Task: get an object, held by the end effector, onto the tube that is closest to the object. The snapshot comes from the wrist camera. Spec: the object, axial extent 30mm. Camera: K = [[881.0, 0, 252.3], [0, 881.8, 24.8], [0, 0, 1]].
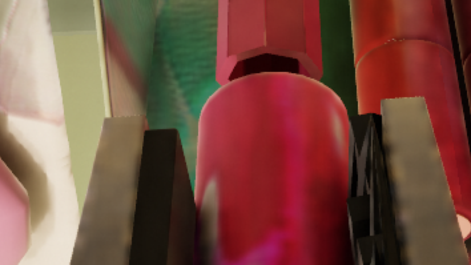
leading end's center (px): (273, 123)
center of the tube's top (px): (268, 77)
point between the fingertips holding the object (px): (271, 182)
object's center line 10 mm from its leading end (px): (275, 193)
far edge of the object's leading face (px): (274, 171)
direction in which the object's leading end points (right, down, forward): [0.00, -0.65, 0.76]
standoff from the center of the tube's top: 7.7 mm
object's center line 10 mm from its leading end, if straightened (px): (274, 203)
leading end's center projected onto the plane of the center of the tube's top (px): (272, 67)
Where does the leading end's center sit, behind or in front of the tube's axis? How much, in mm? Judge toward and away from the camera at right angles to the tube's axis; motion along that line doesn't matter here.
2.1 mm in front
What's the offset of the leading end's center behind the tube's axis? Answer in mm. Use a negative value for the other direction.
-2.1
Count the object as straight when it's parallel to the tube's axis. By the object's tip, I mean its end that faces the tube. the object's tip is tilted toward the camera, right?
no
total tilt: 12 degrees
